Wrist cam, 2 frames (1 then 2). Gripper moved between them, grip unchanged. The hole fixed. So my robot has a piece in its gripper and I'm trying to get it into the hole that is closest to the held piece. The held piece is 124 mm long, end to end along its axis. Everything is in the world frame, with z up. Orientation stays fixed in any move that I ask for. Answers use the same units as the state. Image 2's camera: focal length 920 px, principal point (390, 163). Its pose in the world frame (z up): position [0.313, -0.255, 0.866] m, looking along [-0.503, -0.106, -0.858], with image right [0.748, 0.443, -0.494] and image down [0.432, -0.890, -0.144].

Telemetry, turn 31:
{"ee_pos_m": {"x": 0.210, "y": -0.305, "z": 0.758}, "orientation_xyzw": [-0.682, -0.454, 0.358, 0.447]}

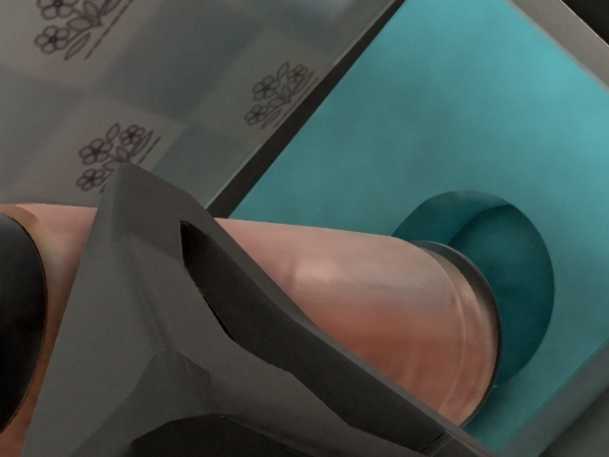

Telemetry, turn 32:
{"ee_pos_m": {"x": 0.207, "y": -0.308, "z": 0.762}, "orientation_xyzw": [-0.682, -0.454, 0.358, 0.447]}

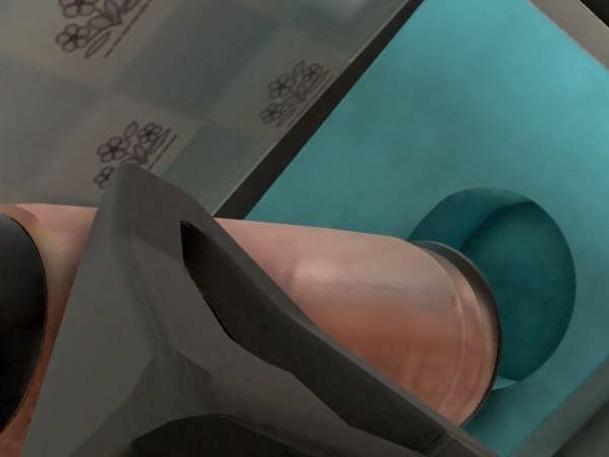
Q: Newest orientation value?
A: [-0.682, -0.454, 0.358, 0.447]
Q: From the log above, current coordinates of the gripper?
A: {"x": 0.207, "y": -0.308, "z": 0.762}
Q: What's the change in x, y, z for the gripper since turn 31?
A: {"x": -0.003, "y": -0.003, "z": 0.004}
